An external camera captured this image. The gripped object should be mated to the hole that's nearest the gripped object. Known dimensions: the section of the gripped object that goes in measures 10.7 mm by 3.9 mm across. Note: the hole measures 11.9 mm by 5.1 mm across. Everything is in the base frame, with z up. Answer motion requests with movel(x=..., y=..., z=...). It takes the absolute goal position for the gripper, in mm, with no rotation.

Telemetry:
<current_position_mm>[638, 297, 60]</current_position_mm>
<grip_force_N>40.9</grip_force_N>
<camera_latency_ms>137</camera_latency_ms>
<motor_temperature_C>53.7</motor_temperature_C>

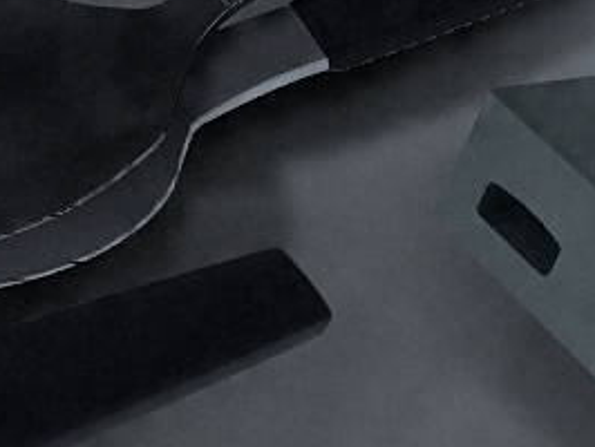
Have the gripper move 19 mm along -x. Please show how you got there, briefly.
Now at [638, 297, 60]
Move by [-19, 0, 0]
x: 638 - 19 = 619
y: 297 + 0 = 297
z: 60 + 0 = 60
So: movel(x=619, y=297, z=60)
